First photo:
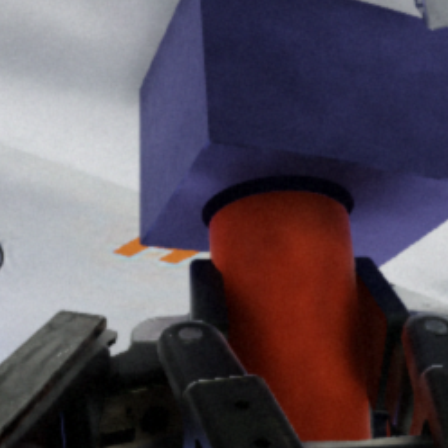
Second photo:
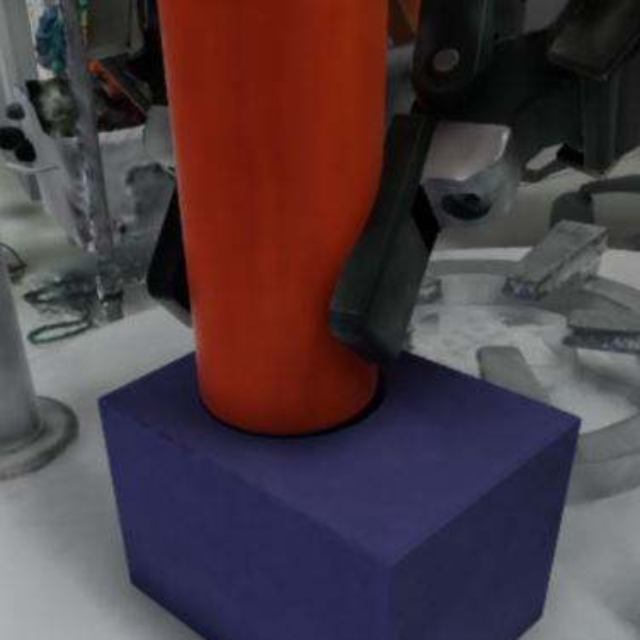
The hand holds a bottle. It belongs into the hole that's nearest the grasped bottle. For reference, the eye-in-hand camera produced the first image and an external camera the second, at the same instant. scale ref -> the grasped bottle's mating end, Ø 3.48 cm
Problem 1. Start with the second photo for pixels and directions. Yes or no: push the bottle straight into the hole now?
No. Move the bottle 2.5 mm away from the viewer. Then slide it straight in.

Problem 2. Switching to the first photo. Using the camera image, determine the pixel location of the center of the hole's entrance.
[278, 212]

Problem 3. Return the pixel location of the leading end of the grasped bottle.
[278, 220]

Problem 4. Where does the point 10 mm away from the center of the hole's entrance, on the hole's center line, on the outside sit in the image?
[281, 250]

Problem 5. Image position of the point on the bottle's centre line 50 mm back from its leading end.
[292, 422]

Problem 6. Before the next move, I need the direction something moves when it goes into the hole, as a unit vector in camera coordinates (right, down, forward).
[-0.01, -0.91, 0.42]

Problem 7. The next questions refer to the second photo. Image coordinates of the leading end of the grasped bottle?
[287, 389]

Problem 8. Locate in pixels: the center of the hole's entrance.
[292, 386]

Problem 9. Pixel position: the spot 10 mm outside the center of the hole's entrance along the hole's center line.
[290, 342]

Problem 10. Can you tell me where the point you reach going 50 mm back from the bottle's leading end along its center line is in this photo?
[277, 128]

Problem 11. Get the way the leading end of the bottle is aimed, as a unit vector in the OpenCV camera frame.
[0.08, 0.79, 0.60]

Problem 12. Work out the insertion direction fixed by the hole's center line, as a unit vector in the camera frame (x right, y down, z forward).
[0.08, 0.80, 0.60]

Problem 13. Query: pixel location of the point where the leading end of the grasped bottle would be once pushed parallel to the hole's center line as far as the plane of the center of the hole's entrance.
[287, 393]

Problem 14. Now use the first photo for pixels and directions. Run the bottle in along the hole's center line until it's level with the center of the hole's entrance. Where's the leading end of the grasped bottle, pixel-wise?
[278, 217]
